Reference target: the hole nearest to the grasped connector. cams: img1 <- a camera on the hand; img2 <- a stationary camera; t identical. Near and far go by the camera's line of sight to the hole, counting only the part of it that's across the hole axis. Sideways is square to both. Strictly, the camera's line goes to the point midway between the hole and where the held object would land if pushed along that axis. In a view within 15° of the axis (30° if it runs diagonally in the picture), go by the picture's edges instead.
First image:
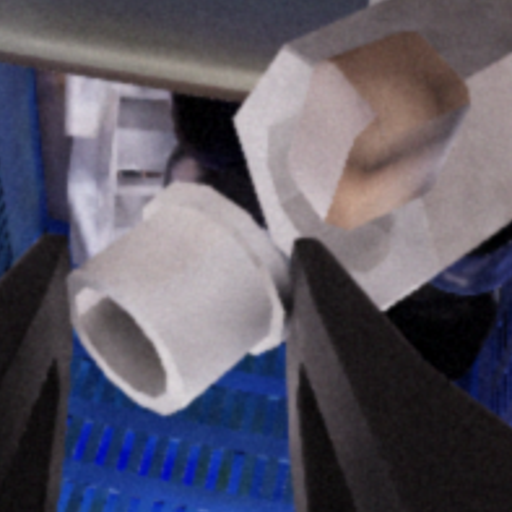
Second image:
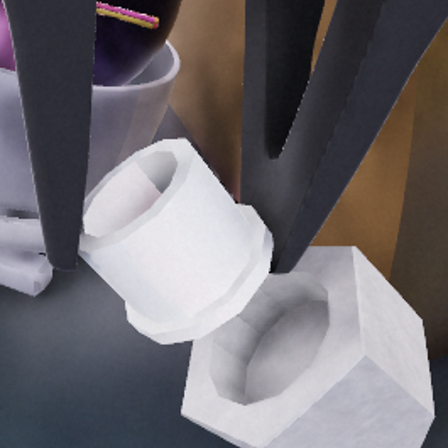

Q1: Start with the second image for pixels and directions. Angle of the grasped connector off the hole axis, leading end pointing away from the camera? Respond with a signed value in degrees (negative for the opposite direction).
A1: 4
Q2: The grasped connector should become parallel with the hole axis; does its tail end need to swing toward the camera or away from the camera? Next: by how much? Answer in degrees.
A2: away, 4°
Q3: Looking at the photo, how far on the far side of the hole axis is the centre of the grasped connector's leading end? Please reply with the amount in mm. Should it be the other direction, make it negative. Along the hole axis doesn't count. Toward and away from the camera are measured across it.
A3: -2
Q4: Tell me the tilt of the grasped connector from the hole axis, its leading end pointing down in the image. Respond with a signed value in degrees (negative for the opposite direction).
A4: 9
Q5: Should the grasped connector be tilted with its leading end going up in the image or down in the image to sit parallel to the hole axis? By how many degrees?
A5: up, 9°
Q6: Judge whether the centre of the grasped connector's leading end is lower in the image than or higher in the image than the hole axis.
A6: higher
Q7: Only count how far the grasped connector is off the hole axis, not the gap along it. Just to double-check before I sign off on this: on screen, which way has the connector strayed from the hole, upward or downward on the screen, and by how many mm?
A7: Upward, 1 mm
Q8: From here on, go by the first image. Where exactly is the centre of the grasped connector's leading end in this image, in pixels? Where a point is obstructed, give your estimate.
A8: [223, 264]
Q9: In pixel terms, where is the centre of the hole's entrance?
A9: [326, 189]
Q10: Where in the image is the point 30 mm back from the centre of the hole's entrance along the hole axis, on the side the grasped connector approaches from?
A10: [136, 291]
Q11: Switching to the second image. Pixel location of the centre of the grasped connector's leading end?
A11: [200, 275]
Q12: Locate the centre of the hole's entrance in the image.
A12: [266, 335]
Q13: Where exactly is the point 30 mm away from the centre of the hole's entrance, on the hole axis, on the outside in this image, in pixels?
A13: [133, 232]
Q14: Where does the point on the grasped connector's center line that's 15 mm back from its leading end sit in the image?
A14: [139, 203]
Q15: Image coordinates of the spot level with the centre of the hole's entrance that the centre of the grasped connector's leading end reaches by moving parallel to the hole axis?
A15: [275, 333]
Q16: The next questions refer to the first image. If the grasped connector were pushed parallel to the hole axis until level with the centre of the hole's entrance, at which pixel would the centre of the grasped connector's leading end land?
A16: [332, 203]
